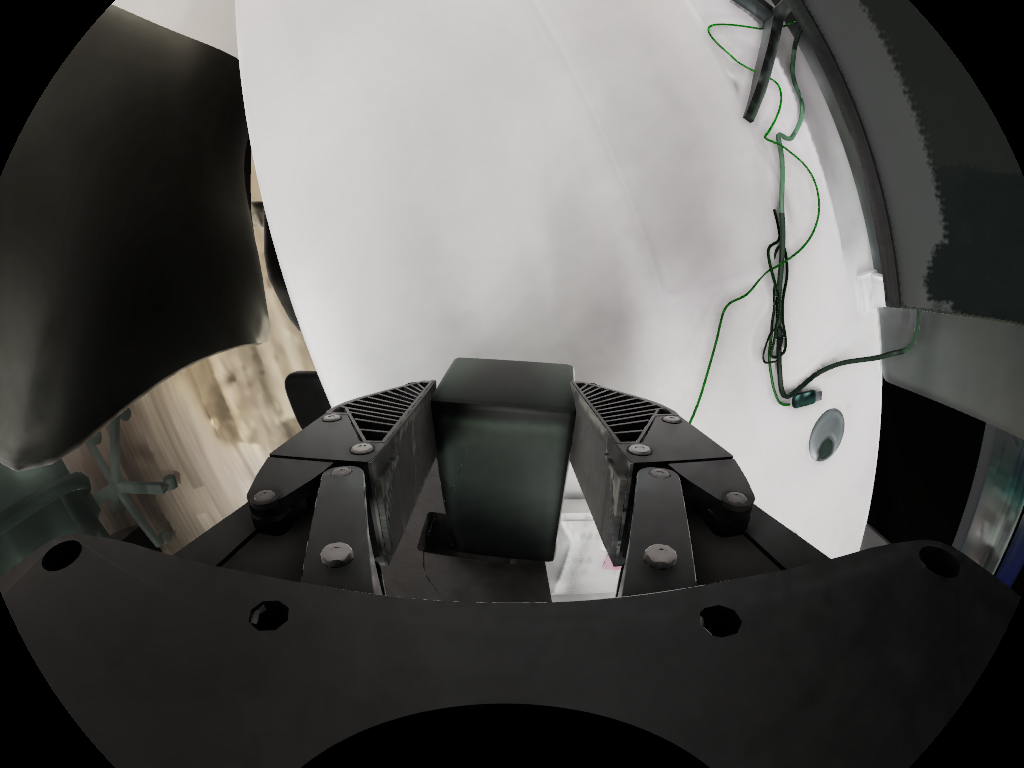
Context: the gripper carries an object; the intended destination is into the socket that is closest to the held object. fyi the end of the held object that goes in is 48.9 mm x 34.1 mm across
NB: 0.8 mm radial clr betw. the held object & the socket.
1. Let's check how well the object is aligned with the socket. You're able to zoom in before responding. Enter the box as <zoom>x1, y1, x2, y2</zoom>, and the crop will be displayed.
<zoom>360, 350, 660, 650</zoom>
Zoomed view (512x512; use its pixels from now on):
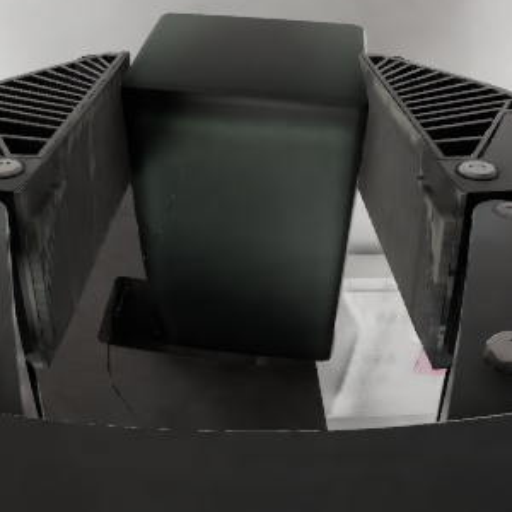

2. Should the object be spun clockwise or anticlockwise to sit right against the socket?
anticlockwise

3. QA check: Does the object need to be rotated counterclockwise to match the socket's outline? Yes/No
Yes

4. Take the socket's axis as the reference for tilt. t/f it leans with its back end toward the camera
true

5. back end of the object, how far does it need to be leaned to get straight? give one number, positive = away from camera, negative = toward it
+18°

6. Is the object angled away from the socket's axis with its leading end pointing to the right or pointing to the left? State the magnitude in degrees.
8° right

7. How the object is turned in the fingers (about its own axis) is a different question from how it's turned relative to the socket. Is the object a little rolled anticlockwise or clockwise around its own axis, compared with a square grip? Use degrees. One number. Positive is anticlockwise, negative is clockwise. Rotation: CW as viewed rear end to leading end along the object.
-8

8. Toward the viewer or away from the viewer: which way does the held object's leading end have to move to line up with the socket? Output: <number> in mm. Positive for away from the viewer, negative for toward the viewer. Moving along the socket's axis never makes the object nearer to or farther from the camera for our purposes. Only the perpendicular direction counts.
2.5

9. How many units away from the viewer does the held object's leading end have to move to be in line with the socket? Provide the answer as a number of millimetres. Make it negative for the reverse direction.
2.5

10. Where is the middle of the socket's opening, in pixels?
(189, 319)

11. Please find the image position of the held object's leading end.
(251, 310)

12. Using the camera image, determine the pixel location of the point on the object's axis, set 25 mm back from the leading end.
(252, 254)

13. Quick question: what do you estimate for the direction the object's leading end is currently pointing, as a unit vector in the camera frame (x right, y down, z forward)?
[-0.01, 0.86, 0.52]

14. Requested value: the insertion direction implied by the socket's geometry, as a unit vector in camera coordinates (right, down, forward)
[-0.17, 0.96, 0.23]

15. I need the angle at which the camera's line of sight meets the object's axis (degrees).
37

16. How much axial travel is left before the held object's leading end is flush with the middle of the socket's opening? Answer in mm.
9.4 mm

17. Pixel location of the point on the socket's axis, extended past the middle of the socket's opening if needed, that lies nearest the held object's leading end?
(192, 294)

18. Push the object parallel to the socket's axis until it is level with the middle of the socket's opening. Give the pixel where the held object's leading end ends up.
(246, 335)

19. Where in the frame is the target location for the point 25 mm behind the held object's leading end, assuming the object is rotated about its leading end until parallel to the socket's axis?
(267, 238)

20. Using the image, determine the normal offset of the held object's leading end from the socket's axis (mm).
18.0
